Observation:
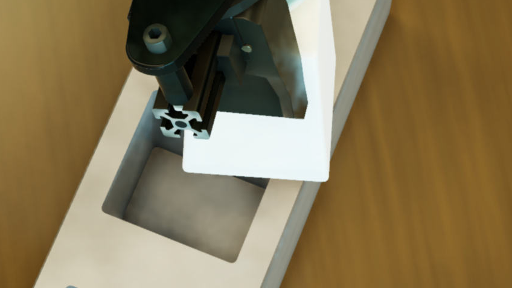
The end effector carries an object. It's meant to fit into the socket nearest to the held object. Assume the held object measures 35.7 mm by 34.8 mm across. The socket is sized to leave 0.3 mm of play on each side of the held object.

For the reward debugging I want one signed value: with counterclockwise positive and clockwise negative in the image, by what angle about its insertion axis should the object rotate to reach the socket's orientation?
-17°
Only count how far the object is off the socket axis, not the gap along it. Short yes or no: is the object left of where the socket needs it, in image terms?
No
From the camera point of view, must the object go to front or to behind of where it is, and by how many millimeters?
To front, 10.4 mm
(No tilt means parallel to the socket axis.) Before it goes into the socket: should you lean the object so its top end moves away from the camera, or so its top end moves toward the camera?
toward
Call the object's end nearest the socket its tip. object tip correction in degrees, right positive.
-4
